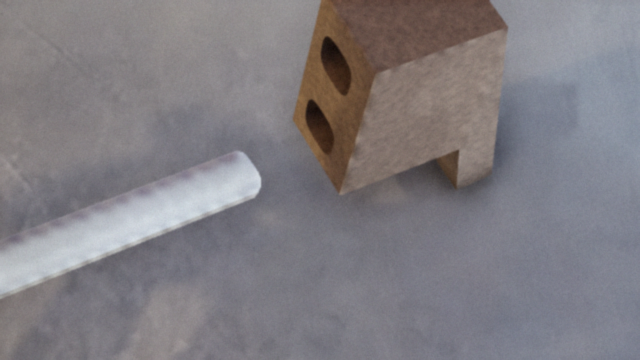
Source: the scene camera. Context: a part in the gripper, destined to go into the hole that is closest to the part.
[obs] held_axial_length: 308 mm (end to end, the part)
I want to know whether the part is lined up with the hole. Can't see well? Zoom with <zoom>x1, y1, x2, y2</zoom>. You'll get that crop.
<zoom>110, 0, 460, 350</zoom>
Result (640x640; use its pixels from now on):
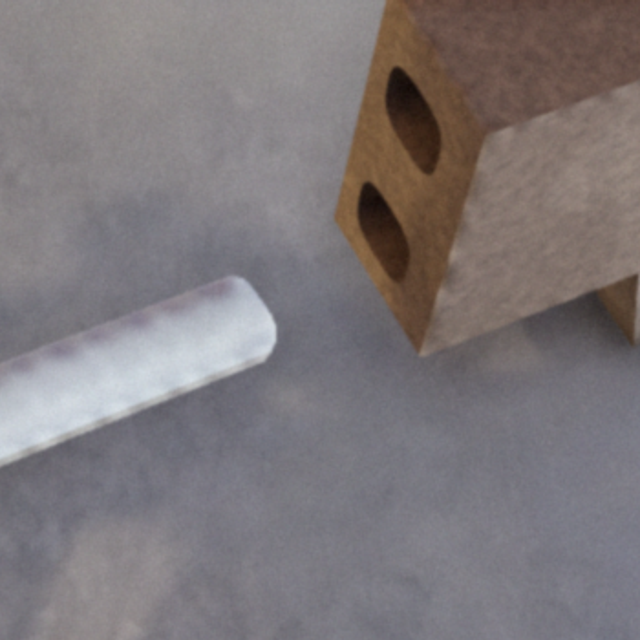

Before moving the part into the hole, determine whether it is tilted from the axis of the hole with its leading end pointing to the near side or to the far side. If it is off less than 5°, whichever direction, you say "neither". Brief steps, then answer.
Leading end at (254, 315)
20 mm back along its center line: (119, 370)
If it were straight, that would be at (110, 368)
The difference has a component of 6.3 px to the near side
At about 2.42 px/mm, that's 6.3 / 2.42 = 2.6 mm
Its rear end leans asin(2.6 / 20) = 7° that way, so its leading end points to the far side
Answer: Far side

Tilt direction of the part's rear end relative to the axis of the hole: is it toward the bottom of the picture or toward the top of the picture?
Down

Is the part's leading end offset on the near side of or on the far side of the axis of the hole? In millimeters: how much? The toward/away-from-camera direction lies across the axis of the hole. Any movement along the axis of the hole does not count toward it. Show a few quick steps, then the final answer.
Leading end at (254, 315), hole at (382, 232)
Gap along the axis ≈ 21.8 mm
Pushed straight in, it lands at (405, 259)
Its miss has a component of 12.2 px to the near side
Scale that way ≈ 3.05 px/mm
Offset = 12.2 / 3.05 = 4.0 mm
Answer: 4.0 mm to the near side
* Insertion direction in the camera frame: [0.87, -0.33, 0.38]
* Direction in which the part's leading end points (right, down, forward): [0.80, -0.34, 0.49]
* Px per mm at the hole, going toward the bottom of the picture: 7.8
